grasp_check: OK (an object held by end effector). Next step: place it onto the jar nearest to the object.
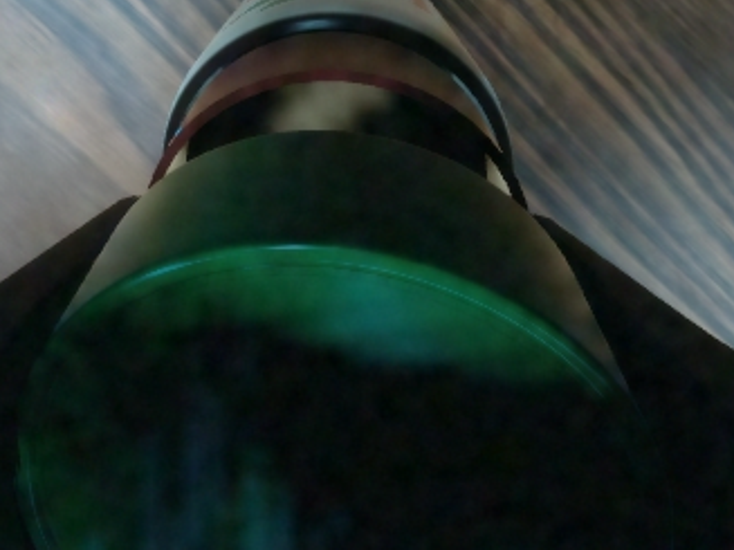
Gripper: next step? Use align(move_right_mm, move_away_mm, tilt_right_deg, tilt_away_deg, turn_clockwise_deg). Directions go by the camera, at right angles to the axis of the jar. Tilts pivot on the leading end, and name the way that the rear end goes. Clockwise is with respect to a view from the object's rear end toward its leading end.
align(-0.1, -7.4, 2, -1, 0)
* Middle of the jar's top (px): [331, 253]
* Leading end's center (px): [329, 354]
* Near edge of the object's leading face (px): [335, 129]
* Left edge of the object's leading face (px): [93, 330]
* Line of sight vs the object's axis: 47°
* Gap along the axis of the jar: 1.1 cm
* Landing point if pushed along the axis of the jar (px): [330, 294]
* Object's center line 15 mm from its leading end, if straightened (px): [326, 469]
